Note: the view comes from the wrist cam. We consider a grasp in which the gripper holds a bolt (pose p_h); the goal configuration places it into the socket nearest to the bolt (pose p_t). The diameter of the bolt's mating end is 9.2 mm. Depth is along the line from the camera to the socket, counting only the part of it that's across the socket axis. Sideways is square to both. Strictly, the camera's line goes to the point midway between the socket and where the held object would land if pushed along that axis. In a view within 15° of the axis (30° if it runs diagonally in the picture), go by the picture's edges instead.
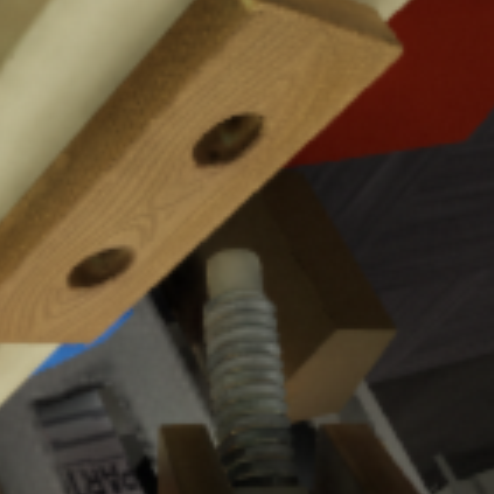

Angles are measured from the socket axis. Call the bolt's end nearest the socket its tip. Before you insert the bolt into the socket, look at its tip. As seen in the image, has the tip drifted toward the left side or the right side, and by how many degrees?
The right side, 18.0 degrees
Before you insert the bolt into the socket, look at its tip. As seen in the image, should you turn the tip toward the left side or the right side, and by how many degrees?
The left side, 18.0 degrees
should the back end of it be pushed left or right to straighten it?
right
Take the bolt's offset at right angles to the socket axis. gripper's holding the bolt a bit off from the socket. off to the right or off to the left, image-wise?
to the left
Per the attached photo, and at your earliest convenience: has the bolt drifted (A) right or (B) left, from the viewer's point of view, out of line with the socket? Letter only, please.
B
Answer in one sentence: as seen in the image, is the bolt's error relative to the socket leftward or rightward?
Its error is leftward.
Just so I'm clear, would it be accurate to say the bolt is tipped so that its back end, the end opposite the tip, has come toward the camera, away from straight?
Yes
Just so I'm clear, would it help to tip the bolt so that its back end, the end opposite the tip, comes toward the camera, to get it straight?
No
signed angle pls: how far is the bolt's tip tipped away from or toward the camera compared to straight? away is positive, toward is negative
+10.7°
